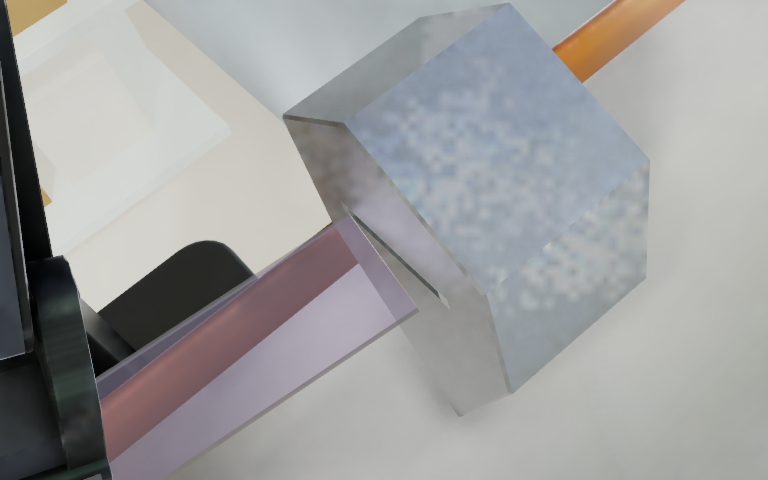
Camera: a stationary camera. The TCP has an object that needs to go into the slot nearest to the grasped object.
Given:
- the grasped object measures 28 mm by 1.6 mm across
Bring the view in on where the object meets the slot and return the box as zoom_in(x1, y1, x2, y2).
zoom_in(50, 10, 520, 480)
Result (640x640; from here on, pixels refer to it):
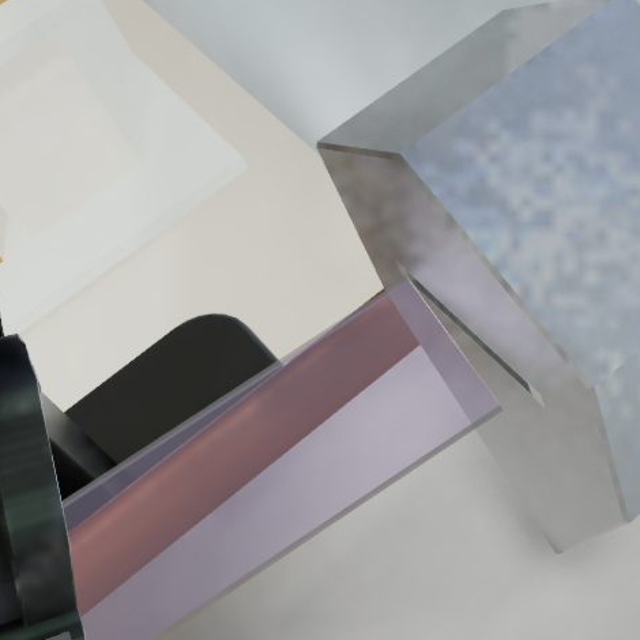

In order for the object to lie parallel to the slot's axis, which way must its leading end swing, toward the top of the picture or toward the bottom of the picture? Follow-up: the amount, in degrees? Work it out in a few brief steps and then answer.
Leading end at [452, 339]
50 mm back along its center line: [154, 536]
If it were straight, that would be at [163, 566]
The difference has a component of 29.8 px toward the top of the picture
At about 7.32 px/mm, that's 29.8 / 7.32 = 4.1 mm
Its tail end leans asin(4.1 / 50) = 5° that way, so its leading end points toward the bottom of the picture
Answer: up, 5°

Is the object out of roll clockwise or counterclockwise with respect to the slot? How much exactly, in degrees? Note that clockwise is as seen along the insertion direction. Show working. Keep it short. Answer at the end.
Across its leading end, its midline runs from [408, 279] to [501, 407]
Matched to the slot, that would run from [409, 280] to [501, 406]
So it's rolled about 1° clockwise
Answer: clockwise, 1°

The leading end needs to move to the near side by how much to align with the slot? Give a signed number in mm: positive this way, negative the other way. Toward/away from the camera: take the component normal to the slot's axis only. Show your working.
Leading end at [452, 339], slot at [465, 329]
Gap along the axis ≈ 2.6 mm
Pushed straight in, it lands at [466, 329]
Its miss has a component of 0.9 px to the near side
Scale that way ≈ 1.48 px/mm
Offset = 0.9 / 1.48 = 0.6 mm
Answer: -0.6

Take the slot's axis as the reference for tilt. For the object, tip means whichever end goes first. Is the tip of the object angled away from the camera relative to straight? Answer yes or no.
no

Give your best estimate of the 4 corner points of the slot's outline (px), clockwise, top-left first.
[405, 269], [527, 383], [532, 395], [410, 281]

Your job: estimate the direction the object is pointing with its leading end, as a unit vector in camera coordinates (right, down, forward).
[0.83, -0.55, 0.08]

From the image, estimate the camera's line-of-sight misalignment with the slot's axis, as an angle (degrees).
78°

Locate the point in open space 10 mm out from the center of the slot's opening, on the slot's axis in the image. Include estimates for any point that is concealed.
[411, 371]

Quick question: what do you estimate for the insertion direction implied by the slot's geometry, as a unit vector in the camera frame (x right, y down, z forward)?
[0.77, -0.60, 0.21]
